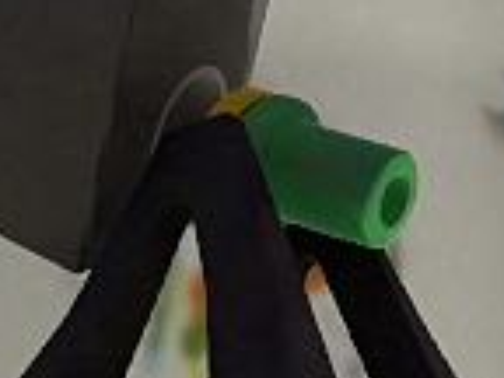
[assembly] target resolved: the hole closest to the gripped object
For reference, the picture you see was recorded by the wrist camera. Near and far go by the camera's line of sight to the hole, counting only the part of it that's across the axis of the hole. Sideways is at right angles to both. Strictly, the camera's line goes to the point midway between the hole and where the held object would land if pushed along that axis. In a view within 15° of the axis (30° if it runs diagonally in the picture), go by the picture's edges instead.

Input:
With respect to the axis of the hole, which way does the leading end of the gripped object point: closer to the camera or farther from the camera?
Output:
Farther
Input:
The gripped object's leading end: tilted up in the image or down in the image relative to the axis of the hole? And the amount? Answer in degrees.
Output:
Down, 1 deg
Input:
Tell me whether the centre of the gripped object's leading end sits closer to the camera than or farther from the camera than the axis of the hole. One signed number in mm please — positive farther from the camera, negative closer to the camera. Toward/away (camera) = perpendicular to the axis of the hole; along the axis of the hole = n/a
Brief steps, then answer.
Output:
Leading end at [235, 151], hole at [190, 135]
Gap along the axis ≈ 11.8 mm
Pushed straight in, it lands at [176, 130]
Its miss has a component of 14.7 px closer to the camera
Scale that way ≈ 2.44 px/mm
Offset = 14.7 / 2.44 = 6.0 mm
Answer: -6.0
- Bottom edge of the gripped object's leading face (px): [214, 214]
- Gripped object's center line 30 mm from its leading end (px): [387, 198]
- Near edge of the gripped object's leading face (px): [194, 137]
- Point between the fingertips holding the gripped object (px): [255, 153]
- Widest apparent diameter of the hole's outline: 128 px
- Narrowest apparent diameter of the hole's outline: 55 px
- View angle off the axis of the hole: 65 deg
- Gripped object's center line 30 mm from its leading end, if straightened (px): [403, 208]
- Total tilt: 16 deg
